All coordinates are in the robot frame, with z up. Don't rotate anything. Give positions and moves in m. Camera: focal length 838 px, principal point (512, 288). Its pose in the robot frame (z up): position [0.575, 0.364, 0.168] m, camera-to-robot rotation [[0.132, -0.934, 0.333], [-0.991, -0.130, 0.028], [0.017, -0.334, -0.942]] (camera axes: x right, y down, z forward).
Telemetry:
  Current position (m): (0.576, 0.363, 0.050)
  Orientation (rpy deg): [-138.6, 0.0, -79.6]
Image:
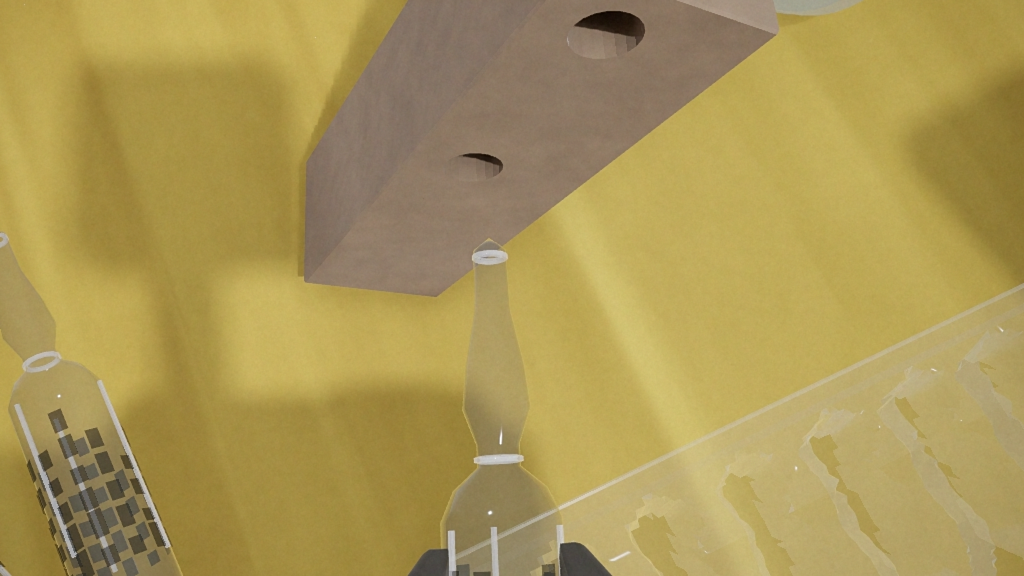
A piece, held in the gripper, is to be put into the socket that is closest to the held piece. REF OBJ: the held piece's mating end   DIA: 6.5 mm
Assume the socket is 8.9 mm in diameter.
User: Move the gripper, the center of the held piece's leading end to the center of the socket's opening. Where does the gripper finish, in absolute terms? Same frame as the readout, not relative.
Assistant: (0.585, 0.367, 0.054)
